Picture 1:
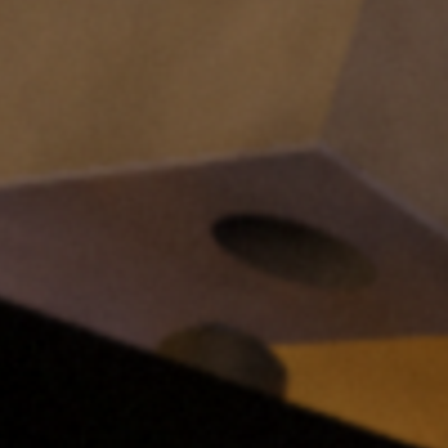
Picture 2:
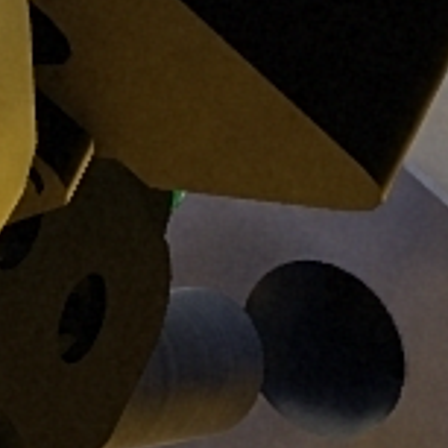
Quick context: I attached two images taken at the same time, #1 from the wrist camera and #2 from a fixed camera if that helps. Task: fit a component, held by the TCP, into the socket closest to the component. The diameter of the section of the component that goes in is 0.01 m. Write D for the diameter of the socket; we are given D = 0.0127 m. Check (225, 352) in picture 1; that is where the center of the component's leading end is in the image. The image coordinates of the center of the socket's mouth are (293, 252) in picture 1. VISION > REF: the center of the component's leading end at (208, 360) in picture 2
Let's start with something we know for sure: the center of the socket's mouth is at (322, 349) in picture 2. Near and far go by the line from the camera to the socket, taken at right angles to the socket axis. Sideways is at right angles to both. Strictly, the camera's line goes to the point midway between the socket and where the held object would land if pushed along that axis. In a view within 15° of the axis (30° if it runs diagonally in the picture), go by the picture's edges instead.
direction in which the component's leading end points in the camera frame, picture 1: [0.22, -0.77, 0.60]
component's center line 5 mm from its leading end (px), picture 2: (171, 366)
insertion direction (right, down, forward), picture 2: [0.50, -0.35, 0.79]
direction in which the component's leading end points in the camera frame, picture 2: [0.46, -0.09, 0.88]
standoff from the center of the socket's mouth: 10 mm
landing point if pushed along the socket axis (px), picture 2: (284, 311)
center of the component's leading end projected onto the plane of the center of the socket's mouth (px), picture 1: (262, 230)

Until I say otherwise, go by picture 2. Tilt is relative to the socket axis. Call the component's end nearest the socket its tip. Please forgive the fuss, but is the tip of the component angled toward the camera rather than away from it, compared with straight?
No

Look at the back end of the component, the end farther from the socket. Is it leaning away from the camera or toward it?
Toward it

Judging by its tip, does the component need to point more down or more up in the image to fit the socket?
up

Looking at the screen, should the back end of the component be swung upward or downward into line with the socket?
downward

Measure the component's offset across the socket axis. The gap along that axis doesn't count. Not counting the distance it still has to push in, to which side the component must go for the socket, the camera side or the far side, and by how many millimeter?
To the camera side, 1 mm.

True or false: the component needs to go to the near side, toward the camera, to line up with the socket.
True

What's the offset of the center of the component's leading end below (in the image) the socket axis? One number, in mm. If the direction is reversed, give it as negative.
-4

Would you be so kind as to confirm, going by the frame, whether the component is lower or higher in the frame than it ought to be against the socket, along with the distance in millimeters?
Higher, 4 mm

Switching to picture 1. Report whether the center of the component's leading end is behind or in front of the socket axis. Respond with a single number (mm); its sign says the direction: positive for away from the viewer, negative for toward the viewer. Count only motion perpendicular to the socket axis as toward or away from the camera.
-3

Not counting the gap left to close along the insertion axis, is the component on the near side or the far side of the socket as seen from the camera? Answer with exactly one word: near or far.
near
